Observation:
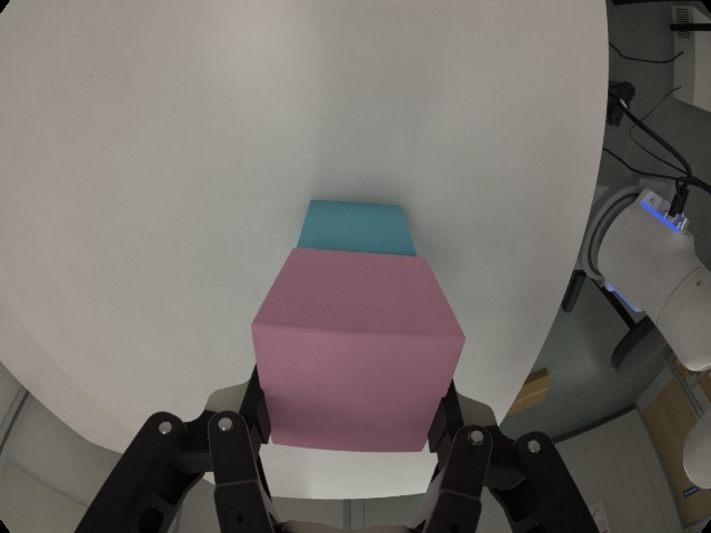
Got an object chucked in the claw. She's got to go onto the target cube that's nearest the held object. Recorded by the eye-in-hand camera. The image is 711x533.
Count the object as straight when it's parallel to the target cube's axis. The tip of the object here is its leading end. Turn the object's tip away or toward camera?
toward

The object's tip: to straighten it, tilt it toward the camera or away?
Toward, by 12°.

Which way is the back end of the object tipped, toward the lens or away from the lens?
Toward the lens

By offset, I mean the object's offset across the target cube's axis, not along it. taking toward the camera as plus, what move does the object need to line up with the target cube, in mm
-6.4 mm

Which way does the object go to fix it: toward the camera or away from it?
Away from the camera, 6.4 mm.
